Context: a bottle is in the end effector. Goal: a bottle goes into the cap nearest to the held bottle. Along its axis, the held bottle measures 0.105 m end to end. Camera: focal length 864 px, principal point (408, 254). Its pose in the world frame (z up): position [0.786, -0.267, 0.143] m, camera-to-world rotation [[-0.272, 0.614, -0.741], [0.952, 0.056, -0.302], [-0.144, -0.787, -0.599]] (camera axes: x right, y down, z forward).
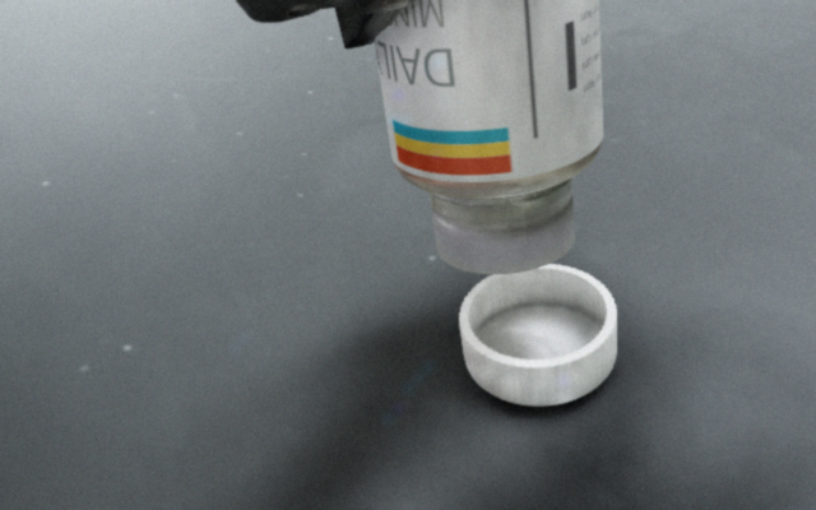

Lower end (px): (505, 240)
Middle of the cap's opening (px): (536, 311)
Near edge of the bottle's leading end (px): (506, 274)
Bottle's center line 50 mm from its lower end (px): (486, 44)

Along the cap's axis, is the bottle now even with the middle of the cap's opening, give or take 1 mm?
No
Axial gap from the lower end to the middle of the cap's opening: 15.8 mm
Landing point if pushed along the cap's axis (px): (509, 288)

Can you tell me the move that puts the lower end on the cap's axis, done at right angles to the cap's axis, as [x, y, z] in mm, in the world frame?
[8.0, 8.5, 0.0]

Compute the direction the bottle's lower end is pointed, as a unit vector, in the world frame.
[0.17, 0.04, -0.98]

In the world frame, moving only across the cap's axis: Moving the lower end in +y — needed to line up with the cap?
Yes

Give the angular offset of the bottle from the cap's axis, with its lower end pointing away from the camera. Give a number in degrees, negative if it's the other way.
-10.2

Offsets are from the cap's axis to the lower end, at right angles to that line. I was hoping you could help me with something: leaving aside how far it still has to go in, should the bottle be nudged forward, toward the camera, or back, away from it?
forward

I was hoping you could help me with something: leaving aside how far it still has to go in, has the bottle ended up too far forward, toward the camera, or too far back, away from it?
back

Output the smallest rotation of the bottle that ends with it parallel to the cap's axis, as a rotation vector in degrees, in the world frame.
[-2, 10, 0]
